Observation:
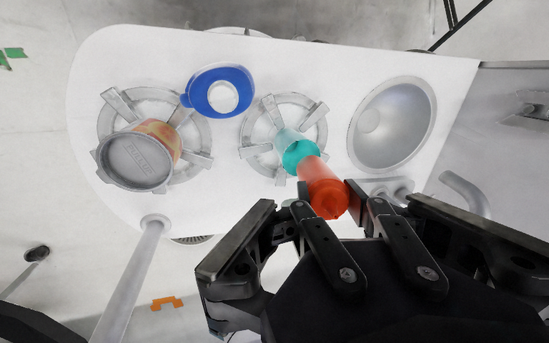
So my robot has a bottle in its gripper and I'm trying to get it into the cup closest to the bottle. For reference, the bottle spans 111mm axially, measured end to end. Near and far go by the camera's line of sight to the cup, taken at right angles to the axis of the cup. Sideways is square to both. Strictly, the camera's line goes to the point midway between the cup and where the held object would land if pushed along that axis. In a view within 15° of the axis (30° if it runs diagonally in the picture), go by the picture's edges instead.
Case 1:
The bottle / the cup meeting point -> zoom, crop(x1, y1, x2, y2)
crop(240, 110, 410, 280)
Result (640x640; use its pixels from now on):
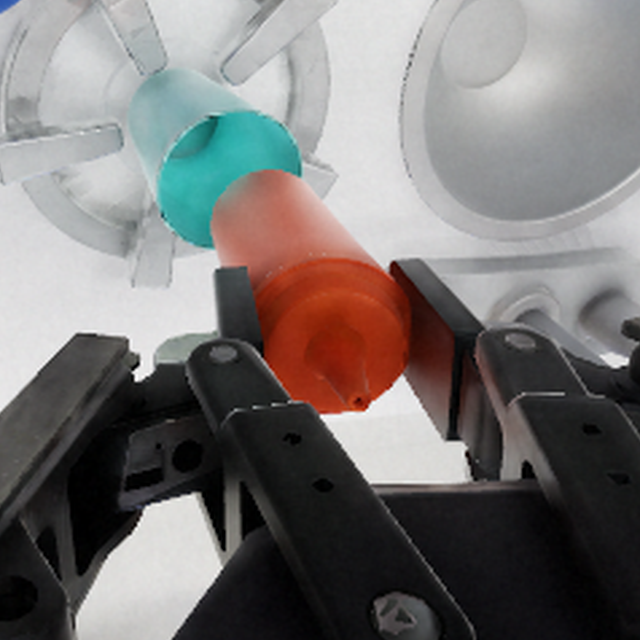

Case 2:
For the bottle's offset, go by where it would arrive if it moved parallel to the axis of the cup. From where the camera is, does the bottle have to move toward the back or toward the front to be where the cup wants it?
front

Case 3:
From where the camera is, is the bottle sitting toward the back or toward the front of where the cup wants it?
back

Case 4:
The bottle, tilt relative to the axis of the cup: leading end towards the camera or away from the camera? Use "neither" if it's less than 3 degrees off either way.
away

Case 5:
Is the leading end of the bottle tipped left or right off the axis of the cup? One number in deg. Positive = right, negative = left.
3

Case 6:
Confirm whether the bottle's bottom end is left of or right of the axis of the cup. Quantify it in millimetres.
0.6 mm right
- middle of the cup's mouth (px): (230, 183)
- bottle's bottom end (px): (266, 223)
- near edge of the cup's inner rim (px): (187, 132)
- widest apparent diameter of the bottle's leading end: 113 px
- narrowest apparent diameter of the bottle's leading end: 106 px
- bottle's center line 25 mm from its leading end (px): (280, 248)
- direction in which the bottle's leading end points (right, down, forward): [0.02, -0.28, 0.96]
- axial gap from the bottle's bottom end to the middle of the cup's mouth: 7.6 mm
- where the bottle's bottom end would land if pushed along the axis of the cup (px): (258, 213)
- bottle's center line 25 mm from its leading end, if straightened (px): (299, 262)
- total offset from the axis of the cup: 15.1 mm
